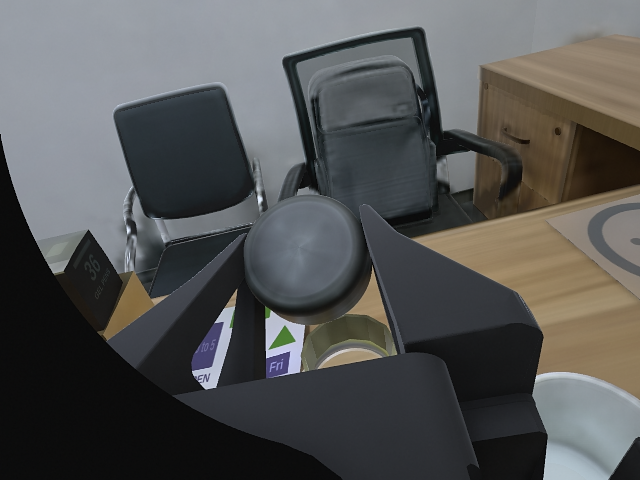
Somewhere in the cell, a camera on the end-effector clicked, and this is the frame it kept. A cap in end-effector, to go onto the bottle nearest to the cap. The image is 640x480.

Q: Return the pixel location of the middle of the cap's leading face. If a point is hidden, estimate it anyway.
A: (313, 266)

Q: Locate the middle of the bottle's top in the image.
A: (347, 349)

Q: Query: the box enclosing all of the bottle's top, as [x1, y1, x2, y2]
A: [301, 313, 396, 393]

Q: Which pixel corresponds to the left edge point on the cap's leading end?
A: (258, 282)

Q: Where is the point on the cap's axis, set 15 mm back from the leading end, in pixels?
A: (301, 250)

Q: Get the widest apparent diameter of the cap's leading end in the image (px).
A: 118 px

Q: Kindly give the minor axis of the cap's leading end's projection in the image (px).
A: 108 px

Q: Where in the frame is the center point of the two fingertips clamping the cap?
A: (308, 232)

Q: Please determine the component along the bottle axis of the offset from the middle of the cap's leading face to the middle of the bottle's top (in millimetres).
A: 31 mm

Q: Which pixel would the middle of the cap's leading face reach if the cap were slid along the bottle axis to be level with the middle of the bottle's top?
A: (328, 325)

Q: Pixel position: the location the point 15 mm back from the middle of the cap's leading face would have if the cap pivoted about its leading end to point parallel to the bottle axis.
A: (304, 231)

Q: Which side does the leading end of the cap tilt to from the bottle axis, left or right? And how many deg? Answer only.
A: Right, 8°

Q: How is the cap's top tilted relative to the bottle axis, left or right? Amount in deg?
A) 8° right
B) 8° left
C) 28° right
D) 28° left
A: B

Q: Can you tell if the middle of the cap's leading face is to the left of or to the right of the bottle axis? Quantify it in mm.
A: Left, 5 mm

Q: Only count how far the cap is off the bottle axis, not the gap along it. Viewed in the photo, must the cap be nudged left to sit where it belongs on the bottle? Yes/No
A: No

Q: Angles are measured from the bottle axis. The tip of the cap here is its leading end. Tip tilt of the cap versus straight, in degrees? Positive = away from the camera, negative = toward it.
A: +29°

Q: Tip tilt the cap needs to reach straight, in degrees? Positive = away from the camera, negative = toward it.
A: -29°

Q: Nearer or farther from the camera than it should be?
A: farther

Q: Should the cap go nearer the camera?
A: Yes
